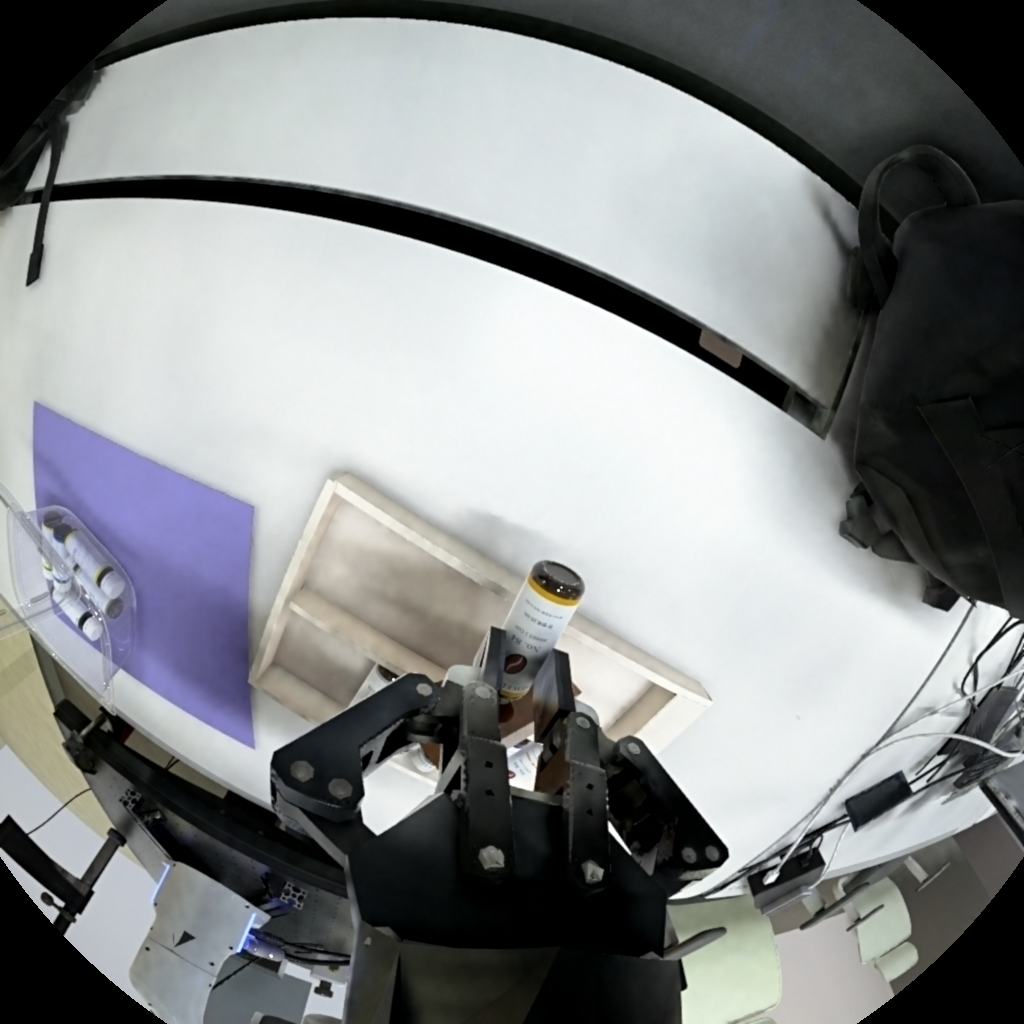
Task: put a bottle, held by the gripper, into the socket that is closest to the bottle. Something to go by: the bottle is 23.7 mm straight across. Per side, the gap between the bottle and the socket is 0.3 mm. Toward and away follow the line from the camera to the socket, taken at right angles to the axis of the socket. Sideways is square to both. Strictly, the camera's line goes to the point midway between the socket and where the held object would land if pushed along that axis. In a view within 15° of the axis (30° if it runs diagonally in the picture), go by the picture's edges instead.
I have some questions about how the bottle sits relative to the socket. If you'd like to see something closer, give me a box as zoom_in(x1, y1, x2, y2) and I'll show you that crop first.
zoom_in(420, 540, 650, 770)
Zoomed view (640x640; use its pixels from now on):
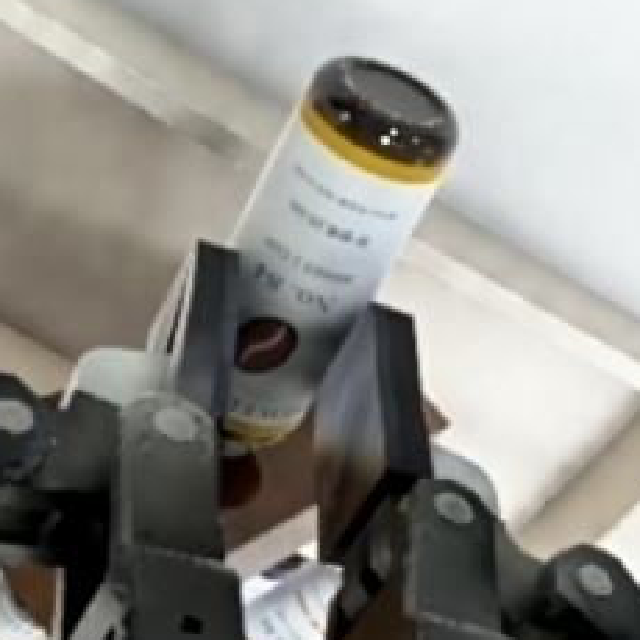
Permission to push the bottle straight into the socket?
Not yet. Tilt the bottle's rear end 10° to the right and 6° away from the viewer, pivoting on its leading end. Shift the bottle 1.9 mm to the right and 2.1 mm away from the viewer. Then guide it straight in.
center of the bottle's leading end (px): [216, 421]
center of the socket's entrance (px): [203, 452]
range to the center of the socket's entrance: 21.3 cm
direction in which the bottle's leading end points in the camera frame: [-0.38, 0.87, 0.31]
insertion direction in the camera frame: [-0.56, 0.78, 0.26]
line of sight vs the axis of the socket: 53°
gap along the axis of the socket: 8.4 mm
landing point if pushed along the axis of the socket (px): [190, 450]
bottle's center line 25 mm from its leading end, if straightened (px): [302, 327]
